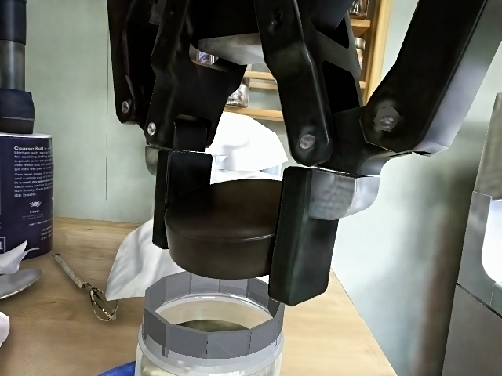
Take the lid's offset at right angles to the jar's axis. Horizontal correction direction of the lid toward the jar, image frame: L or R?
L
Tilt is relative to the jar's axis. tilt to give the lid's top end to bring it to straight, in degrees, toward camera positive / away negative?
-11°
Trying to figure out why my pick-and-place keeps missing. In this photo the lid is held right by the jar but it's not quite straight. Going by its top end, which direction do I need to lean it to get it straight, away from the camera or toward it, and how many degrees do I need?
Away from the camera, 11°
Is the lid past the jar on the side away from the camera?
Yes
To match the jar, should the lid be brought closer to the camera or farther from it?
Closer
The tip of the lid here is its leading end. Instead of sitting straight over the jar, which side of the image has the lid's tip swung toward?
Right
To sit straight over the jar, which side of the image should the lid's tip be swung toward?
Left
